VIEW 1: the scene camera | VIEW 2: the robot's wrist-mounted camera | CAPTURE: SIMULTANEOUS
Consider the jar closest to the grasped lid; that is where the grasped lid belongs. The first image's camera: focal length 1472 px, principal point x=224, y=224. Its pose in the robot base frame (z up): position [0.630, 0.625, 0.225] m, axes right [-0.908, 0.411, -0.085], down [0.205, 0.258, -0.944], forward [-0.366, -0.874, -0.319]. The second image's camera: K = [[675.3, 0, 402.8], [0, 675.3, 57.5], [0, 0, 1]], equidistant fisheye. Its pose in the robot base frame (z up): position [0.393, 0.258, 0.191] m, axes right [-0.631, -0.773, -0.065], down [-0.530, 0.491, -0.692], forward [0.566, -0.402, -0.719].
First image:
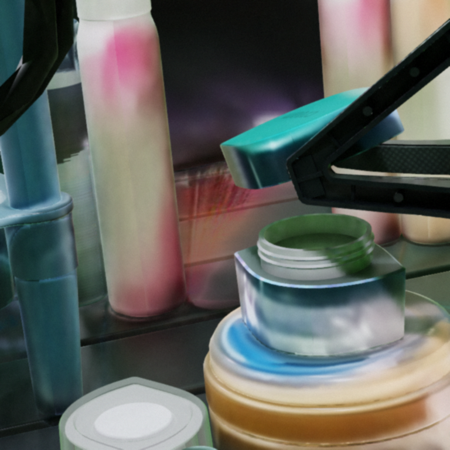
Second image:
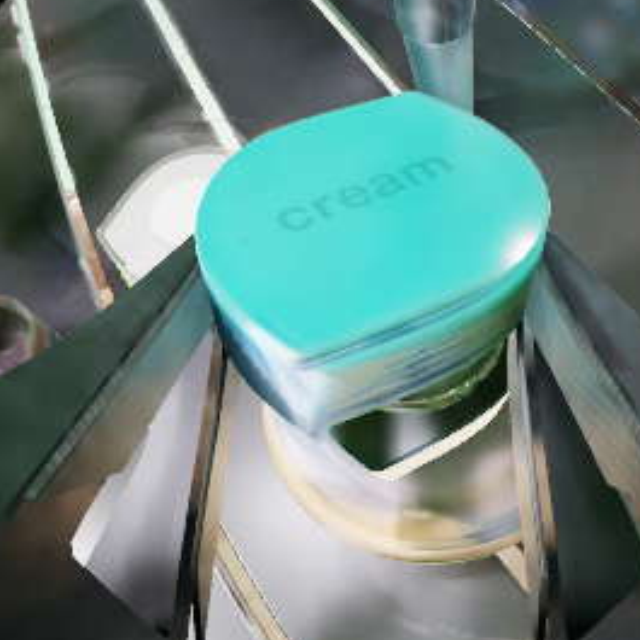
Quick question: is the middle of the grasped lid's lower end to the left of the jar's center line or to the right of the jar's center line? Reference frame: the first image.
right

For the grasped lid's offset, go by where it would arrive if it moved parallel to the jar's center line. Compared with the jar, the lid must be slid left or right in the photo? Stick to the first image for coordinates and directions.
Left

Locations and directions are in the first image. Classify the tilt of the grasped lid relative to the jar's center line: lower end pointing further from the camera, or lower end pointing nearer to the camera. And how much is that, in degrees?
8.6° nearer

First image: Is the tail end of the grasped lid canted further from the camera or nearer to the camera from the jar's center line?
further

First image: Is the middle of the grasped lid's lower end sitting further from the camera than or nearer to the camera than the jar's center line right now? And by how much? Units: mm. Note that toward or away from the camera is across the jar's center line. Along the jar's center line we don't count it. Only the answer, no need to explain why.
4.3 mm nearer

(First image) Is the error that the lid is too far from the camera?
No

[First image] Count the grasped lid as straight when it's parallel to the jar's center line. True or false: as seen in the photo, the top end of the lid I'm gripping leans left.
True

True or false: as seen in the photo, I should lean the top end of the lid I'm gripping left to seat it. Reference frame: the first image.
False
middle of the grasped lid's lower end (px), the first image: x=317, y=159
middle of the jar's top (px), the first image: x=314, y=231
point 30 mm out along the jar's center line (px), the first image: x=308, y=139
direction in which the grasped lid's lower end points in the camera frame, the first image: [0.38, 0.91, 0.15]
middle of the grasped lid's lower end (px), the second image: x=373, y=268
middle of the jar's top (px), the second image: x=407, y=309
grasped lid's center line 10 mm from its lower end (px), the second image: x=372, y=218
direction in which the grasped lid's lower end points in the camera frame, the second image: [-0.01, 0.89, 0.45]
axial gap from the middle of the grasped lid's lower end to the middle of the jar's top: 24.6 mm
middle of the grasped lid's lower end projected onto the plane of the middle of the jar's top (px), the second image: x=387, y=326
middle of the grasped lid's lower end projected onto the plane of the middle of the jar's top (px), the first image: x=322, y=235

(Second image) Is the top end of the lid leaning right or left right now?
Right

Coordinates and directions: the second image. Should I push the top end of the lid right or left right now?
Left
